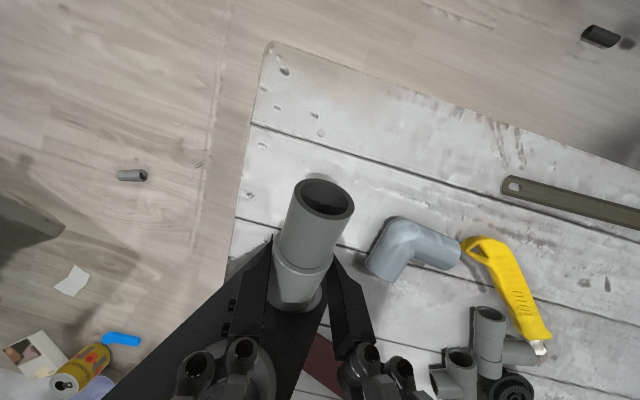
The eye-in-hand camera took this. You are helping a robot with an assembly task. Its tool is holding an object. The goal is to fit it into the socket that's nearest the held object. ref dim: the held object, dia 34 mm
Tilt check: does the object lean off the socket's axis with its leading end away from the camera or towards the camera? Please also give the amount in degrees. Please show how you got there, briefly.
If it were straight, the object would be seen about 43° from end-on
It's seen about 31° from end-on
Its rear end leans 43 - 31 = 12° towards the camera, so its leading end points away from the camera
So: away, 12 degrees

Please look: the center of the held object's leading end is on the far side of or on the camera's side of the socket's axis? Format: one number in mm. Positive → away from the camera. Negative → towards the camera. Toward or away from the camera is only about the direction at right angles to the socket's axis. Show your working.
Leading end at (288, 285), socket at (293, 285)
Gap along the axis ≈ 5.4 mm
Pushed straight in, it lands at (286, 290)
Its miss has a component of 6.6 px towards the camera
Scale that way ≈ 1.18 px/mm
Offset = 6.6 / 1.18 = 5.6 mm
So: -5.6
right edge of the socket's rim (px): (317, 293)
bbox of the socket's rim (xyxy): [268, 267, 317, 308]
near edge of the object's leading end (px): (279, 309)
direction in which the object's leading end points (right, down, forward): [-0.30, 0.74, 0.60]
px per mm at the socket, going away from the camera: 1.1
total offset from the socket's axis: 6.4 mm
